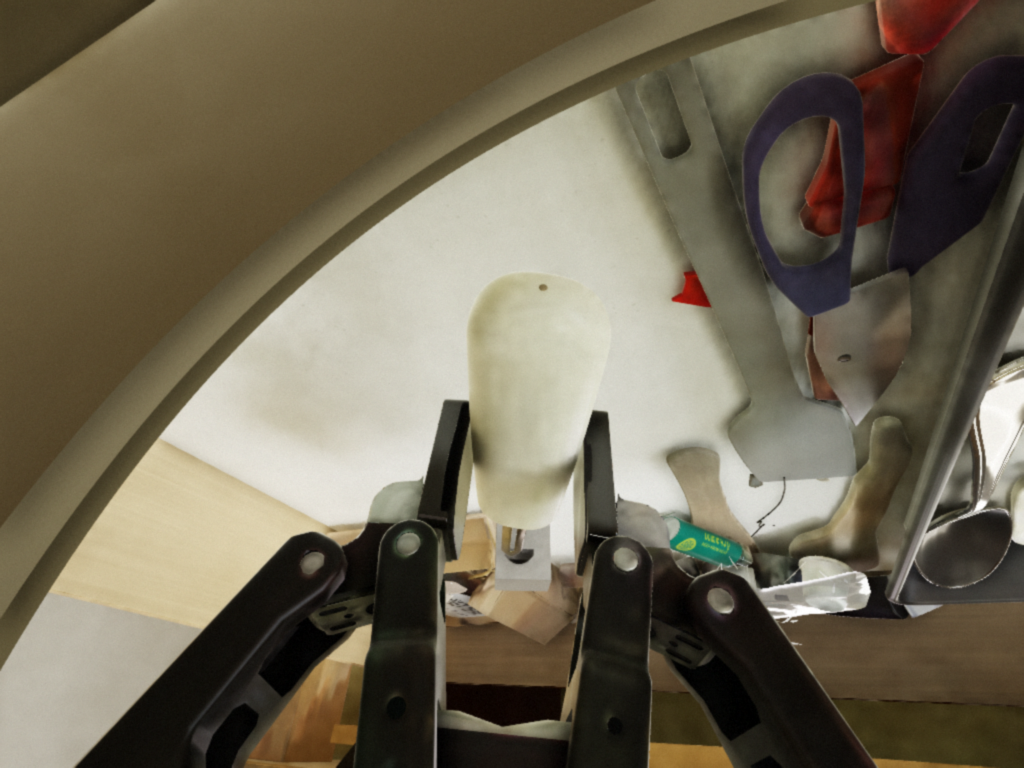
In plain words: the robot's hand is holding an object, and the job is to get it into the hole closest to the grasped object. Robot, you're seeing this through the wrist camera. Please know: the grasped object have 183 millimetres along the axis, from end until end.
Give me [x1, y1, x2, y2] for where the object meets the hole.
[450, 510, 550, 610]
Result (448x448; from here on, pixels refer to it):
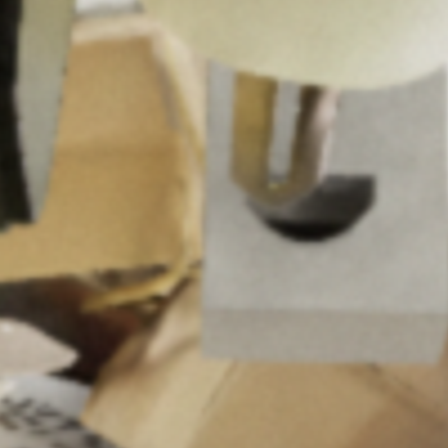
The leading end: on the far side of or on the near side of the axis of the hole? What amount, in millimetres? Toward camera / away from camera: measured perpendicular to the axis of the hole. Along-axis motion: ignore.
Near side, 3 mm
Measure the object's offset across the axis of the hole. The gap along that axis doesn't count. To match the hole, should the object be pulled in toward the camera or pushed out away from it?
Pushed out
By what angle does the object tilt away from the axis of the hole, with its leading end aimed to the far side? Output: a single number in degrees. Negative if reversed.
1
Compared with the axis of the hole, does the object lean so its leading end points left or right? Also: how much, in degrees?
Left, 1°
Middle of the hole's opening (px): [309, 207]
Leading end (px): [274, 205]
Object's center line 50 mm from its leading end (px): [294, 54]
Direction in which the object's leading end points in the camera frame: [-0.04, 0.55, 0.84]
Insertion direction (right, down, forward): [-0.03, 0.57, 0.82]
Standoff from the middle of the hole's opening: 9 mm
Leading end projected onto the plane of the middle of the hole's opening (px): [271, 230]
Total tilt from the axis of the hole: 1°
